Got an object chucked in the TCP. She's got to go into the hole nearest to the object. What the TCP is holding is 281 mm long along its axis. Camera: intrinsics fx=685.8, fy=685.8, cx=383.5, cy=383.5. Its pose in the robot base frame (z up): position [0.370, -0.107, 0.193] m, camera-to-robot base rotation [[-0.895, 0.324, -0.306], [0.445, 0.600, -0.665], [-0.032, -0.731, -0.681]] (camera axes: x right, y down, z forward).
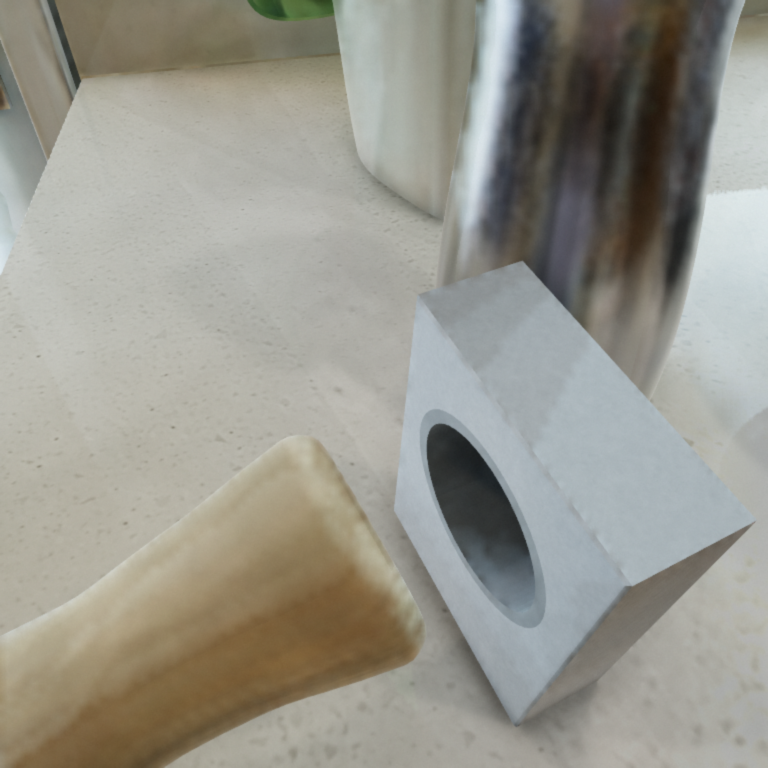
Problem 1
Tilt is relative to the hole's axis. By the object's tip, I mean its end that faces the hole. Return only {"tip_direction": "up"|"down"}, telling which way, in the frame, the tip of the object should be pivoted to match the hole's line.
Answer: {"tip_direction": "down"}
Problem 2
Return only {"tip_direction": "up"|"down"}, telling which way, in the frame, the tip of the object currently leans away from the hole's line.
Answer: {"tip_direction": "up"}
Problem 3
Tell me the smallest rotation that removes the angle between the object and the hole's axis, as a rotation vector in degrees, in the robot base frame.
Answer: [0, -14, -1]
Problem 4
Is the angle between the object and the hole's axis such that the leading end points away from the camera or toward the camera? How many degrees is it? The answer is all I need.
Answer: Toward, 11°
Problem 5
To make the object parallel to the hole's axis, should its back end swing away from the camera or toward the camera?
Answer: Toward
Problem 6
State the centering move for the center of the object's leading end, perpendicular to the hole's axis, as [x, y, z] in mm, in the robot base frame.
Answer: [0.0, -8.9, -25.8]
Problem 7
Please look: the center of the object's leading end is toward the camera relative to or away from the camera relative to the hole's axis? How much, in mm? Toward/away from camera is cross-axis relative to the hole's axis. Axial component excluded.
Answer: Toward, 26.6 mm
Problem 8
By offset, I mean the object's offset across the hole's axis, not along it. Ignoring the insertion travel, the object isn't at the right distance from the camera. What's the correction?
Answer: Move it farther from the camera.
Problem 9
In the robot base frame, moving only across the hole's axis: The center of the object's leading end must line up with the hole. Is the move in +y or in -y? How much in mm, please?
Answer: -y, 8.9 mm
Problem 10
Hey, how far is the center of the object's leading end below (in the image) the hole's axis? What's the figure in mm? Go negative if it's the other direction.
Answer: -6.0
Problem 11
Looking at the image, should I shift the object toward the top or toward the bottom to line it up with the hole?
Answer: Shift it toward the bottom of the image.
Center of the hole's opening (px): (475, 516)
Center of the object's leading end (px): (372, 528)
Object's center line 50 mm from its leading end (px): (123, 681)
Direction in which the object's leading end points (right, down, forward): [0.86, -0.50, 0.15]
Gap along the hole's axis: 29.5 mm
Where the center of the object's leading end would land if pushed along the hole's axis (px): (507, 470)
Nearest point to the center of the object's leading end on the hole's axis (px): (359, 568)
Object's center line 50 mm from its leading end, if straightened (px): (92, 649)
